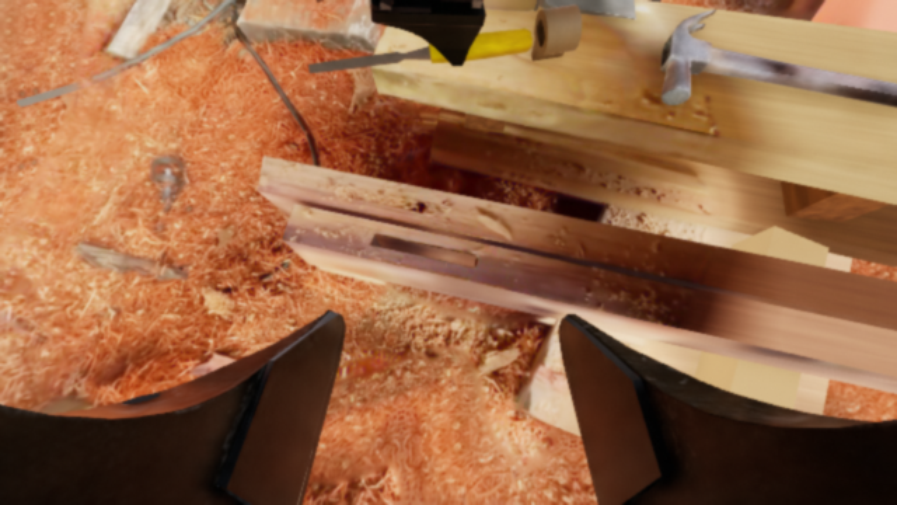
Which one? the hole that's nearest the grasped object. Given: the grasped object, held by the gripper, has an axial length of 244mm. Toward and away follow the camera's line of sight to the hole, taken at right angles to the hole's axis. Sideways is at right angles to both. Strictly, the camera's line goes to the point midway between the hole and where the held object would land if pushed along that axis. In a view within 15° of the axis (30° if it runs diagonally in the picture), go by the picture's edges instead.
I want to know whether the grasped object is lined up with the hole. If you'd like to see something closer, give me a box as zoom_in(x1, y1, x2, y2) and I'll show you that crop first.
zoom_in(460, 0, 610, 150)
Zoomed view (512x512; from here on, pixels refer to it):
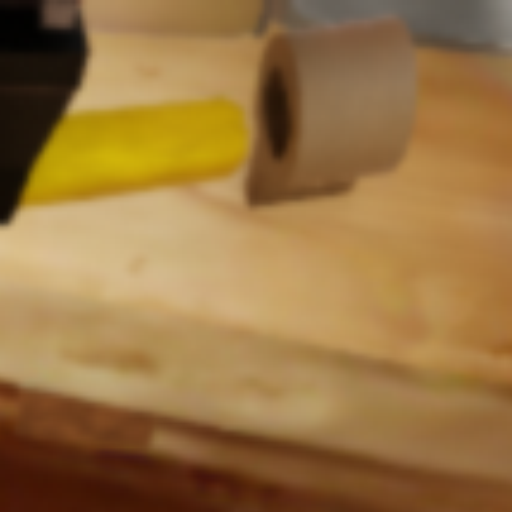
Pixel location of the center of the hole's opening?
[276, 113]
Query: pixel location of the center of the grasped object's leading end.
[242, 135]
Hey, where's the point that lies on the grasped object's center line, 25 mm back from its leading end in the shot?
[167, 145]
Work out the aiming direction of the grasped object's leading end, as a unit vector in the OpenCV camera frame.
[0.99, -0.15, 0.04]
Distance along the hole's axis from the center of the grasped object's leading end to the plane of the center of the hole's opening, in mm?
9.9 mm
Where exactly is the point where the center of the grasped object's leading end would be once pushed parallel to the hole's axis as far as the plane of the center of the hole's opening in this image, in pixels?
[272, 131]
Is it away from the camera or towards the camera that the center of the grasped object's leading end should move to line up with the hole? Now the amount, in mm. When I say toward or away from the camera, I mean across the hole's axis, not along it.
Hard to tell from this view: somewhere between 13.0 mm towards and 6.0 mm away. A closer look or another angle would help.
